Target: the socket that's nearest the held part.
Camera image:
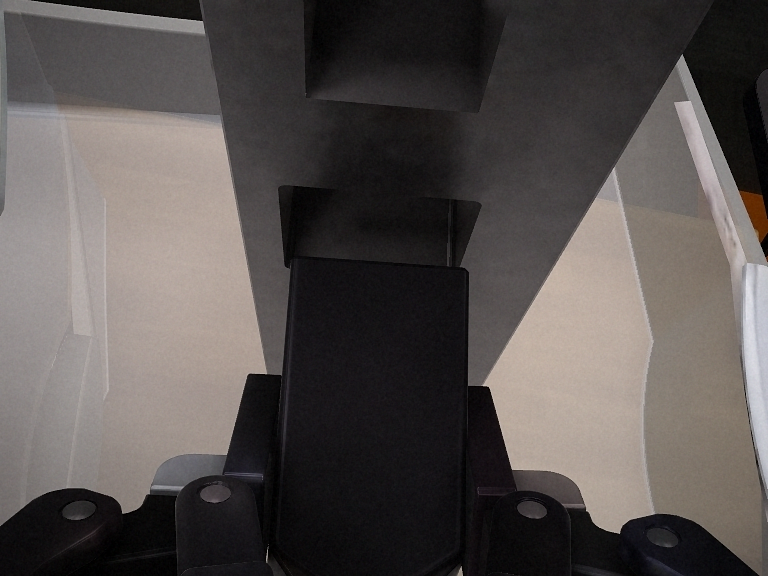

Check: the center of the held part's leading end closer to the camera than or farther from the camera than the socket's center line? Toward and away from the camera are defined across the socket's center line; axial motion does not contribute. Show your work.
Leading end at (372, 280), socket at (374, 238)
Gap along the axis ≈ 6.1 mm
Pushed straight in, it lands at (374, 253)
Its miss has a component of 15.4 px farther from the camera
Scale that way ≈ 2.12 px/mm
Offset = 15.4 / 2.12 = 7.3 mm
Answer: Farther
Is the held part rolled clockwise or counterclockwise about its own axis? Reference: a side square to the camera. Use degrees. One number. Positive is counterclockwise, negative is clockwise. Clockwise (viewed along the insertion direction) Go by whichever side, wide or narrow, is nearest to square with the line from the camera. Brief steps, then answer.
Across its leading end, its midline runs from (289, 275) to (453, 286)
Square to the camera, that would run from (290, 277) to (454, 284)
So it's rolled about 5° clockwise
Answer: -5
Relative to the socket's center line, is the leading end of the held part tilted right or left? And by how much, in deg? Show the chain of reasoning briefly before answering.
Leading end at (372, 280)
50 mm back along its center line: (360, 533)
If it were straight, that would be at (355, 531)
The difference has a component of 6.1 px right
At about 5.33 px/mm, that's 6.1 / 5.33 = 1.1 mm
Its back end leans asin(1.1 / 50) = 1° that way, so its leading end points left
Answer: 1 degree left
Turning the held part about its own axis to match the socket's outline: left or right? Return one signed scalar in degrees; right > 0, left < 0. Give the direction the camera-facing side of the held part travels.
-3
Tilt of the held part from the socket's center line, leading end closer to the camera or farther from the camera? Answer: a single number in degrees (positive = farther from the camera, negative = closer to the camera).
-10
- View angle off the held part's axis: 77 degrees
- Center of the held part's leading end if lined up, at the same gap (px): (372, 266)
